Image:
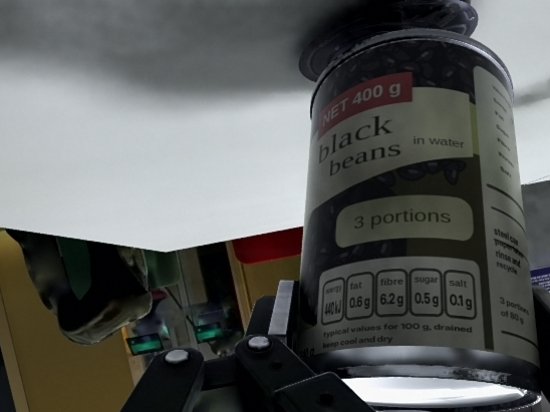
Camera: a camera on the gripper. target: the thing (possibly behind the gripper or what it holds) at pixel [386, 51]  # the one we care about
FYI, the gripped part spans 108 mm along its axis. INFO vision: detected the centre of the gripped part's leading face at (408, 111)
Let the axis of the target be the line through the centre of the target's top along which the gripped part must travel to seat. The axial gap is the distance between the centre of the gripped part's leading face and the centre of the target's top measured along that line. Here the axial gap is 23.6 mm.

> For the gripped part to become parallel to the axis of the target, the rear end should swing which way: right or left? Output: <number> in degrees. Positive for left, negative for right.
-8
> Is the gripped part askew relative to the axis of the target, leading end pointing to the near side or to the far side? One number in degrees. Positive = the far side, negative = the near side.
27
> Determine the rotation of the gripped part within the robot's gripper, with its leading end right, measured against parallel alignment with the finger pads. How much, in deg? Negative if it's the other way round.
2
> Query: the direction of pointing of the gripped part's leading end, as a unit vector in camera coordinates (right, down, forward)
[0.05, -0.93, 0.35]
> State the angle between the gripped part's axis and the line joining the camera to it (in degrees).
49°
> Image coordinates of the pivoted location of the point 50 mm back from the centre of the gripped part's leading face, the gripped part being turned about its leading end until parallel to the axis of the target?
(431, 241)
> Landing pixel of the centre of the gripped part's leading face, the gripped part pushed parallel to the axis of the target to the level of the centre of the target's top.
(396, 49)
